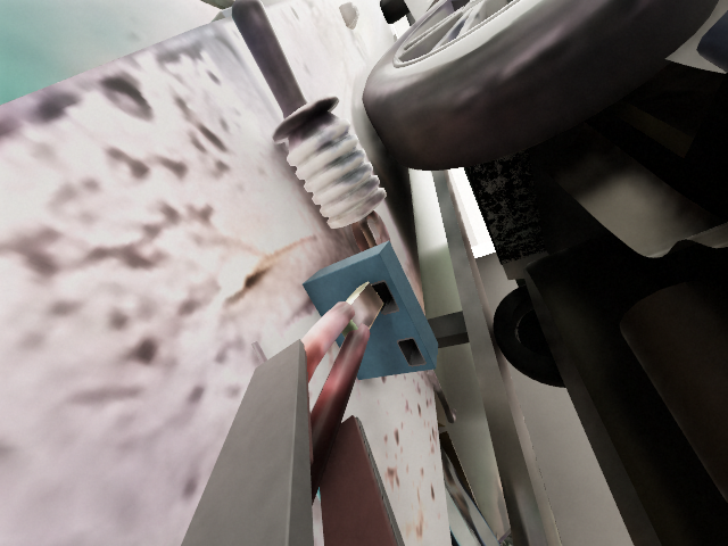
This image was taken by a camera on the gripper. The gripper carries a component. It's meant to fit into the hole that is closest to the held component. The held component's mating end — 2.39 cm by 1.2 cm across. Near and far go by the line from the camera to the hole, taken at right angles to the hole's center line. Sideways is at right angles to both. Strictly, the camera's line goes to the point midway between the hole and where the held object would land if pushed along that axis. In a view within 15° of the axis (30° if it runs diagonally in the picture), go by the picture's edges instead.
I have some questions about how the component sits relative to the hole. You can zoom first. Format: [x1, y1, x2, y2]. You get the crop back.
[320, 250, 440, 370]
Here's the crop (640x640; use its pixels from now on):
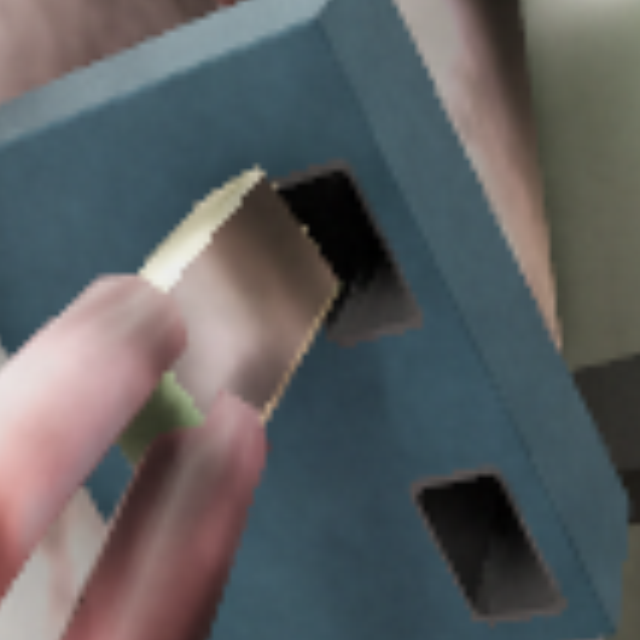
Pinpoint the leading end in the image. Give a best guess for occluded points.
x=270, y=235
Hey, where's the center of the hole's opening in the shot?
x=339, y=256
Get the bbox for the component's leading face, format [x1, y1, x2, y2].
[205, 166, 333, 300]
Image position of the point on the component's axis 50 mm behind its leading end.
x=168, y=431
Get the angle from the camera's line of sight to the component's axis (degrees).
30.3 degrees
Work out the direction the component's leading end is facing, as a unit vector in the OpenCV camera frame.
[0.26, -0.37, 0.89]
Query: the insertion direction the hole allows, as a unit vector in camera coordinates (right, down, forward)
[0.31, -0.40, 0.86]
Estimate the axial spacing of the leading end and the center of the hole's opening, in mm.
9 mm
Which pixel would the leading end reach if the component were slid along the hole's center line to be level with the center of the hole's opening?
x=287, y=207
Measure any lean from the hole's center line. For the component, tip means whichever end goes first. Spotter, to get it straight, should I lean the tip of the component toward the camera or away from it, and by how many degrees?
Toward the camera, 3.2°
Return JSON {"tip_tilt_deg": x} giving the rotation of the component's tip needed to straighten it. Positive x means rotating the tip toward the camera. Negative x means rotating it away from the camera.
{"tip_tilt_deg": 3.2}
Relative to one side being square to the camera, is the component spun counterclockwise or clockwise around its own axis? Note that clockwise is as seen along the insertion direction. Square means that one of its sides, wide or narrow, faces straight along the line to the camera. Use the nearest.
clockwise
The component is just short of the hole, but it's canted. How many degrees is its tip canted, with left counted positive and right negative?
+2.3°
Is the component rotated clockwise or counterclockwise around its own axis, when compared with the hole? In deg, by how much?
counterclockwise, 10.7 degrees
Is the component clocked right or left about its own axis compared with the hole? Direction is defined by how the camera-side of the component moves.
left
